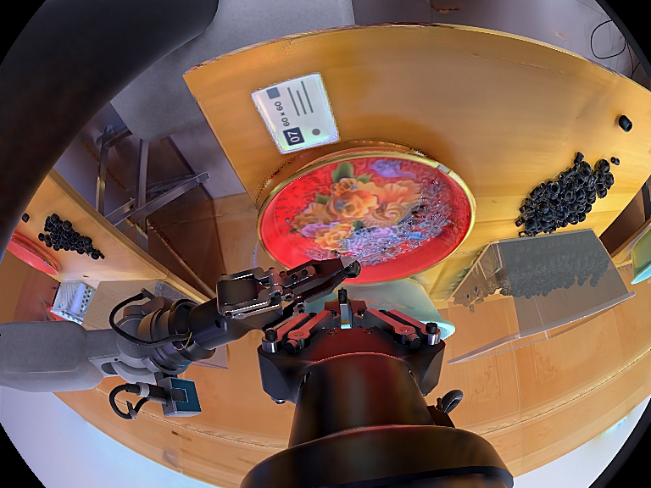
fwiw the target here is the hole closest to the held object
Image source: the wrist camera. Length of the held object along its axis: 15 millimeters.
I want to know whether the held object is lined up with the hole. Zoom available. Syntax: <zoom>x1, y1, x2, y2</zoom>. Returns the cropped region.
<zoom>300, 220, 400, 320</zoom>
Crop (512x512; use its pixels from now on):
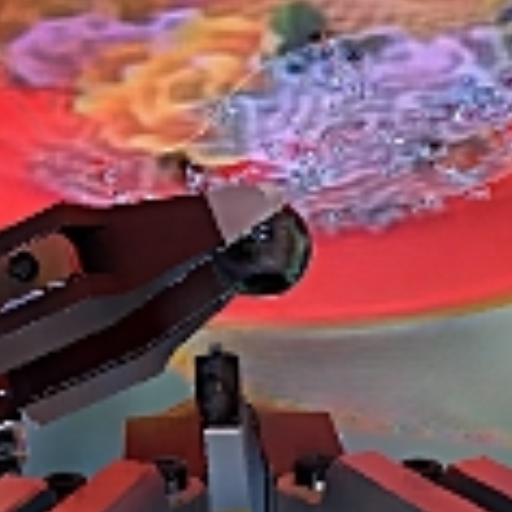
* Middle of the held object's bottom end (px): (216, 345)
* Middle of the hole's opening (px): (263, 283)
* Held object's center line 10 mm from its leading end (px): (218, 401)
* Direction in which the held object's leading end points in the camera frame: [-0.03, -0.94, 0.33]
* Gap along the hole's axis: 7.1 mm
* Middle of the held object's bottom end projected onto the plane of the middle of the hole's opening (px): (214, 308)
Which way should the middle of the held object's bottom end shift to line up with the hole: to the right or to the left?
Right
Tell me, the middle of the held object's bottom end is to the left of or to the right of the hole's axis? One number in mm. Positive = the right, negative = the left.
-8.8
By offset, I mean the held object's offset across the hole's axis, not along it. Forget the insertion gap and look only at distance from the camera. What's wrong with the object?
Too far from the camera.
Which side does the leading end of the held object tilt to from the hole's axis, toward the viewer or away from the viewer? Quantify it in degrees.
Toward, 13°
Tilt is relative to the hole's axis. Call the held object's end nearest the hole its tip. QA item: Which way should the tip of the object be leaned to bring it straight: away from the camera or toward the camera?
The tip should be leaned 13° away from the camera.
